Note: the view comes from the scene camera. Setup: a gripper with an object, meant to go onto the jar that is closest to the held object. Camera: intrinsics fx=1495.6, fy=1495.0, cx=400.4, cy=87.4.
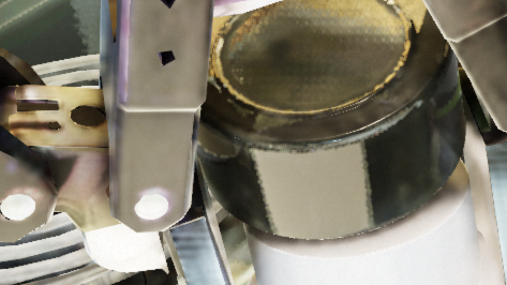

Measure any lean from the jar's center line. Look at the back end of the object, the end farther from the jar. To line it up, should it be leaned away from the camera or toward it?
Away
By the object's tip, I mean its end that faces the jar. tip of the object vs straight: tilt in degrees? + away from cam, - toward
+15°
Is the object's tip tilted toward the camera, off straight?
No.
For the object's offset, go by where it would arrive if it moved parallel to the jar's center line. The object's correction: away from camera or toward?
Toward the camera.
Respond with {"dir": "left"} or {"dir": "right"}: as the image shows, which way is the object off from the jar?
{"dir": "left"}
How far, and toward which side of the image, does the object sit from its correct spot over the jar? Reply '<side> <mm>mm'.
left 1.8mm
